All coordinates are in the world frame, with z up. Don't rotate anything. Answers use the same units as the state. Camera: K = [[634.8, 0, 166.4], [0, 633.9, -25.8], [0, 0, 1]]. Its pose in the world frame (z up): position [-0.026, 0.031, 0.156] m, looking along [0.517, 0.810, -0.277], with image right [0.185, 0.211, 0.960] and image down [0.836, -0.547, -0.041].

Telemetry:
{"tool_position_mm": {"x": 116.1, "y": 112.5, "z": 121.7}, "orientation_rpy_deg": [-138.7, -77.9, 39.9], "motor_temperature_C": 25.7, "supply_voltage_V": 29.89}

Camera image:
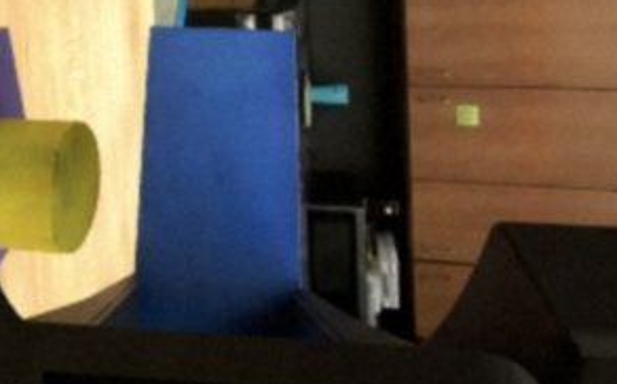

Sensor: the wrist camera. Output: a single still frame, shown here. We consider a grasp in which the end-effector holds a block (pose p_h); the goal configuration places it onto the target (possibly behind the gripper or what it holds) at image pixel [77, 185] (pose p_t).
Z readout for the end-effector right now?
121.7

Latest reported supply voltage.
29.89 V
